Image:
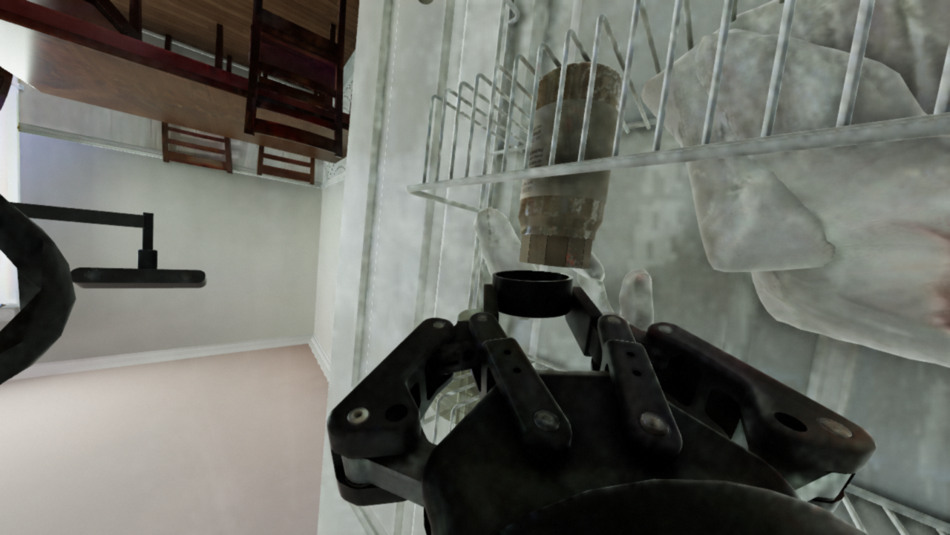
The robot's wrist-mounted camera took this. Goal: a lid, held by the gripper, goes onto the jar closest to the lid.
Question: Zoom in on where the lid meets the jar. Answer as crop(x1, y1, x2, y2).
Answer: crop(440, 160, 660, 380)
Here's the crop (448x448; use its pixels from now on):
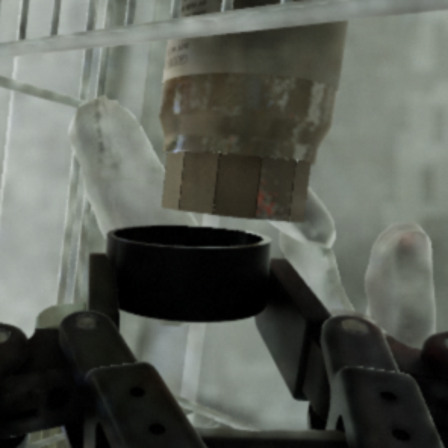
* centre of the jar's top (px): [229, 214]
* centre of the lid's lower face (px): [186, 235]
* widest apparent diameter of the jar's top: 141 px
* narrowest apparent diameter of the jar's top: 6 px
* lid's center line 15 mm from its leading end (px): [184, 287]
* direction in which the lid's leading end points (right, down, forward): [0.01, -0.99, -0.12]
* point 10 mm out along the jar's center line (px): [225, 249]
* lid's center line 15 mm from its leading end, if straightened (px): [180, 288]
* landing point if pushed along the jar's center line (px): [189, 211]

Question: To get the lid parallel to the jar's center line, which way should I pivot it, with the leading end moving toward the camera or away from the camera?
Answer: away

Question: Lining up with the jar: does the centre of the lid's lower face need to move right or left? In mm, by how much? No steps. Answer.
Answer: right, 11.1 mm

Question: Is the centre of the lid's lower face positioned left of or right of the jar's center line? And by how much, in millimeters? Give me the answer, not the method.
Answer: left, 11.1 mm

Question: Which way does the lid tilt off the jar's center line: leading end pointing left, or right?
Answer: left

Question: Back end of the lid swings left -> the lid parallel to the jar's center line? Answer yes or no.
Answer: yes
